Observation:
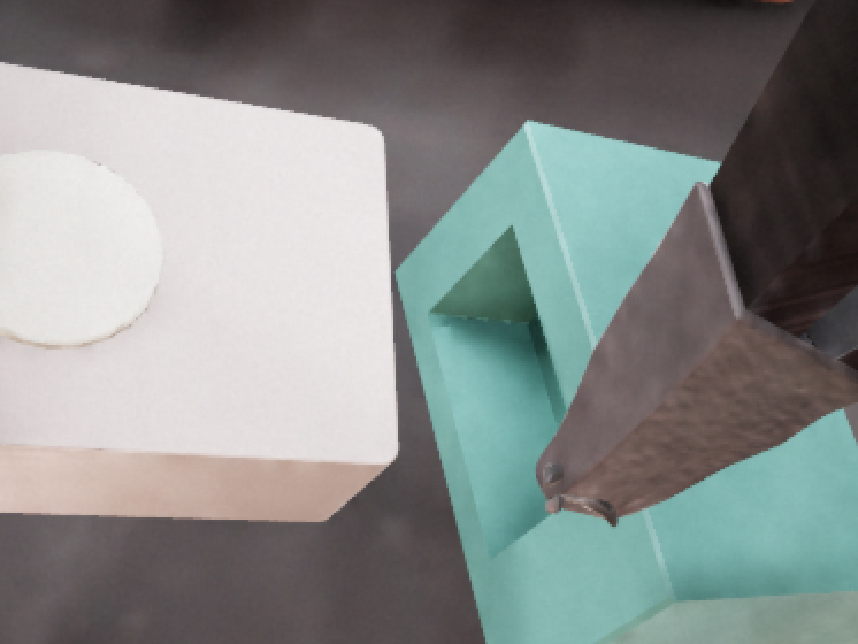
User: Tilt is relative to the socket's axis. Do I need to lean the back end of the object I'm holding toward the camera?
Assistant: Yes.
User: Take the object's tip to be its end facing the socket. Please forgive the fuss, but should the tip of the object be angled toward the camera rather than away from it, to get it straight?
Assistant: No
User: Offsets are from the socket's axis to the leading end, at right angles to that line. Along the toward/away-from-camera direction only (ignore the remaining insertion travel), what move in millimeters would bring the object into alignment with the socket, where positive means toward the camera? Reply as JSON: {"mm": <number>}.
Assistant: {"mm": -15.7}
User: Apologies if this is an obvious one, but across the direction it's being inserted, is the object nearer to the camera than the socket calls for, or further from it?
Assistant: nearer
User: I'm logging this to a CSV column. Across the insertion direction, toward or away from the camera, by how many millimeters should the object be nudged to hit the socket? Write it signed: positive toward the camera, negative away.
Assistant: -15.7
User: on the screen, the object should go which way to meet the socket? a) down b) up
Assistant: a
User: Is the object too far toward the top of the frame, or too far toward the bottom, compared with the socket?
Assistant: Too far toward the top
